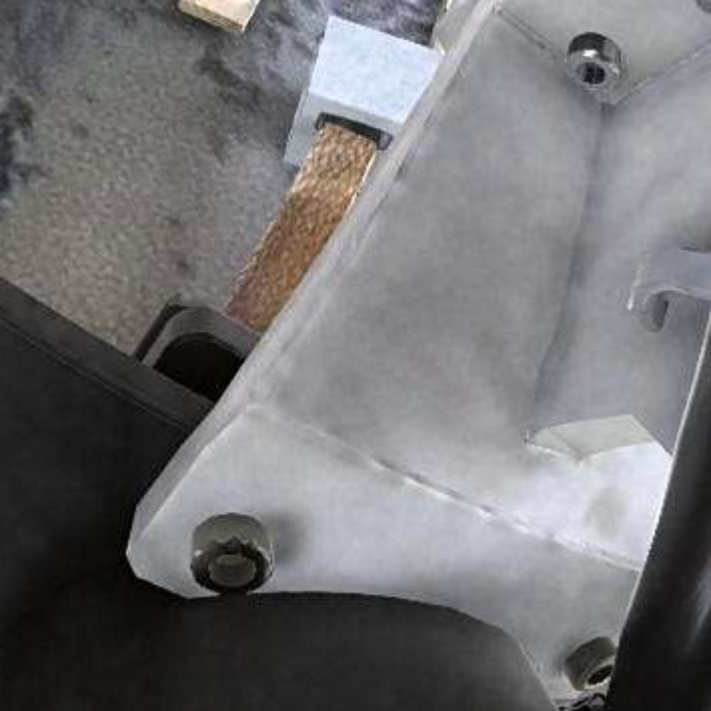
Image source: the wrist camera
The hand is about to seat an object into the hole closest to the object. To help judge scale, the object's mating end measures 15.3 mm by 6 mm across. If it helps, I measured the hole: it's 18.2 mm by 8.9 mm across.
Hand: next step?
Swing the object's tail end 12° right and 7° toward the camera, pivoting on its leading end. Twist it 10° clockwise, as seen from its tail end. Then push it straight in.
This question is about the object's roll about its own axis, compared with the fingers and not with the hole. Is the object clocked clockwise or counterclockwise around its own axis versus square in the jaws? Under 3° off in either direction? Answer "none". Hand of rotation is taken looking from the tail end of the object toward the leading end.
Counterclockwise
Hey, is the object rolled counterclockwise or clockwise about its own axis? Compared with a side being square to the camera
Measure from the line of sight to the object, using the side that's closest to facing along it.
Counterclockwise
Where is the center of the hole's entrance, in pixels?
(353, 131)
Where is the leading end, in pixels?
(351, 136)
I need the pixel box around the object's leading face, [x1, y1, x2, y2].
[325, 122, 378, 151]
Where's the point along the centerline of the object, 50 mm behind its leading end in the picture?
(263, 306)
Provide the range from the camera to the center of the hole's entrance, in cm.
17.0 cm
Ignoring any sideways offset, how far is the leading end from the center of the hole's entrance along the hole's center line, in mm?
2.0 mm
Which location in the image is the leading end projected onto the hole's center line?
(352, 137)
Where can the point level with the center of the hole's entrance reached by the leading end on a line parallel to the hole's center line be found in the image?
(353, 130)
